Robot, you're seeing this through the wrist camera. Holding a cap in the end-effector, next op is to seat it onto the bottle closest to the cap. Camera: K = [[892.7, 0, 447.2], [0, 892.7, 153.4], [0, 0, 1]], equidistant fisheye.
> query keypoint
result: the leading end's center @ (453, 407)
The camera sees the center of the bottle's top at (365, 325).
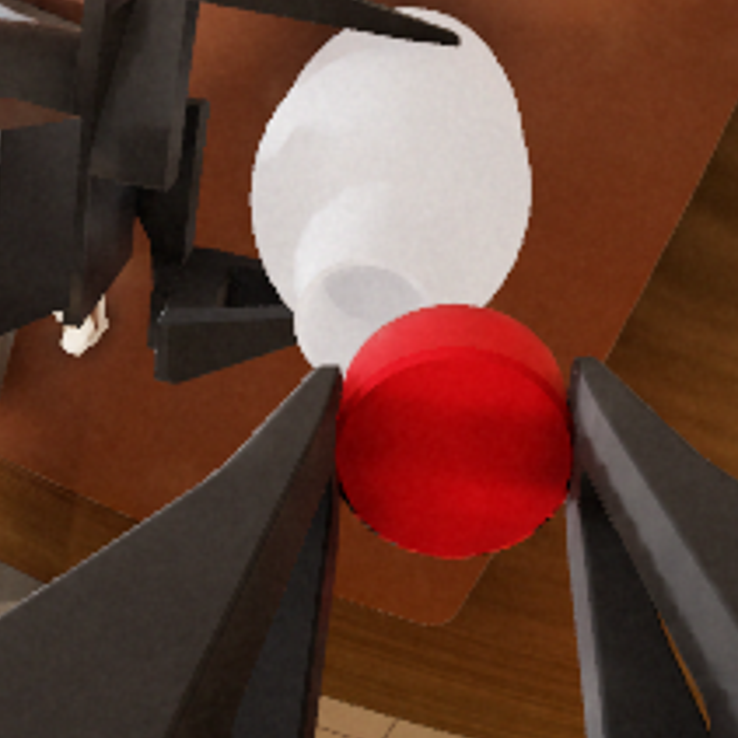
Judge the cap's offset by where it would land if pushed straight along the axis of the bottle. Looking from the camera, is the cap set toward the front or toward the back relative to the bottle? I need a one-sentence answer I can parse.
It is set toward the front.
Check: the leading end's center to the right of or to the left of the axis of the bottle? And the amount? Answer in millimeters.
14.3 mm right
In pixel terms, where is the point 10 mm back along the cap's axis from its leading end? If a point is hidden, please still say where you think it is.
(454, 442)
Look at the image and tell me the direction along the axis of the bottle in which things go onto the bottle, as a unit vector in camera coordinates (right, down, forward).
[-0.01, -0.20, 0.98]
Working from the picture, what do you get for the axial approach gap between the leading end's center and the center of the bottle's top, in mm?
31.7
